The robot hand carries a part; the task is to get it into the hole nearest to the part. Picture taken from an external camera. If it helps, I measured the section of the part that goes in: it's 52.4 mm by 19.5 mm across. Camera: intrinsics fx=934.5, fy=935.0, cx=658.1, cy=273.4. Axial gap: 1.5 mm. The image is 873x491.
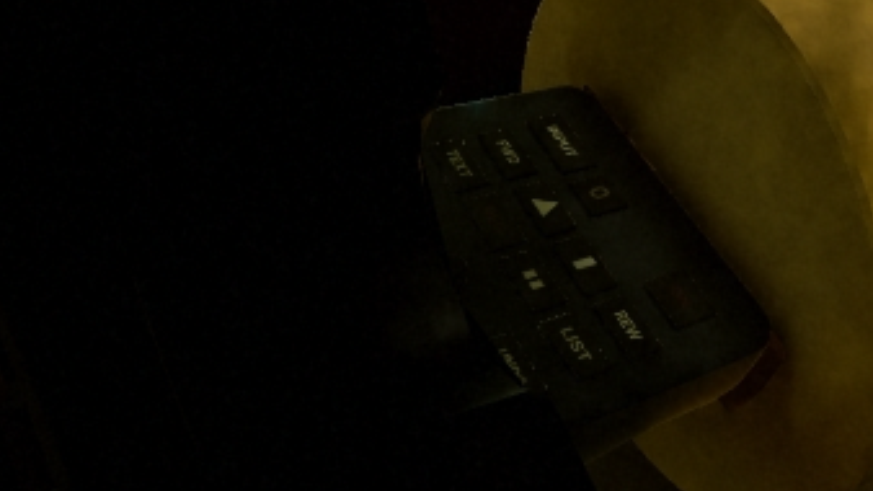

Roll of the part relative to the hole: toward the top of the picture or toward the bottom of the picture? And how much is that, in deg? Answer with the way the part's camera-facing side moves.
0°
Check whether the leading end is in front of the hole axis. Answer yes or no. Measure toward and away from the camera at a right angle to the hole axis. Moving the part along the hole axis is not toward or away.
yes
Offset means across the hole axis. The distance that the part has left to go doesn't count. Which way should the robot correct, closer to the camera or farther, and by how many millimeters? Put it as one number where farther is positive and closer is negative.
+4.4 mm
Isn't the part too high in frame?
Yes
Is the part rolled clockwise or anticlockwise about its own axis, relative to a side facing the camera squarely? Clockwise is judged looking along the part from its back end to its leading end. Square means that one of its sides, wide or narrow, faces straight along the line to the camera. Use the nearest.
anticlockwise
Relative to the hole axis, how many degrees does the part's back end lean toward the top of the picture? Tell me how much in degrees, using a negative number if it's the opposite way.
+1
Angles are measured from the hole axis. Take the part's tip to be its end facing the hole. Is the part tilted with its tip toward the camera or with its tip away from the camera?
It's tilted 3° with its tip away from the camera.
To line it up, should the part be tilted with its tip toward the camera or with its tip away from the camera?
Tilt it 3° with its tip toward the camera.
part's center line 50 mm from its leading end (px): (333, 340)
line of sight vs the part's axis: 56°
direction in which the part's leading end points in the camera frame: [0.80, -0.27, 0.54]
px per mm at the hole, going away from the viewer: 3.3
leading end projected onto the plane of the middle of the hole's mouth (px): (671, 235)
